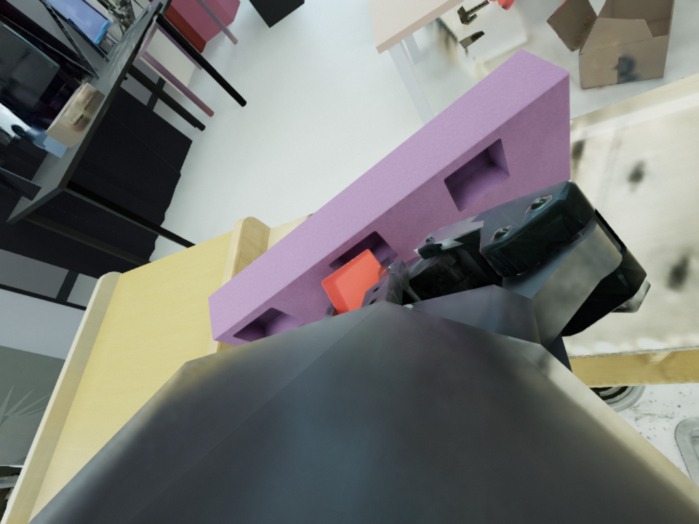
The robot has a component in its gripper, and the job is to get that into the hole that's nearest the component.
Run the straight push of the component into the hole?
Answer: Not yet. Tilt the component's back end 6 degrees left and 4 degrees towards the camera, pivoting on its leading end. Turn it 8 degrees counterclockwise, as seen from its back end. Shift the component 9 mm right and 4 mm away from the camera. Then guide it straight in.
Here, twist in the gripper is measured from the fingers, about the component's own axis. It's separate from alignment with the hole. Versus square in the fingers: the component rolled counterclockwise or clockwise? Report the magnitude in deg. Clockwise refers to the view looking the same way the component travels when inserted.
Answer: clockwise, 8 degrees
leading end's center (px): [353, 275]
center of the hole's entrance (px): [364, 260]
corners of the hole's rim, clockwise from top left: [327, 265], [375, 230], [398, 255], [356, 285]
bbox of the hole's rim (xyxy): [327, 230, 398, 285]
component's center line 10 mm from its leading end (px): [362, 289]
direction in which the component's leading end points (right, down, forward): [-0.45, -0.70, 0.55]
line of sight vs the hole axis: 53 degrees
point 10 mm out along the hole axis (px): [371, 273]
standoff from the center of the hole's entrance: 9 mm
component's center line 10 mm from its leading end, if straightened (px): [360, 289]
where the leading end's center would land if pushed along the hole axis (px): [348, 263]
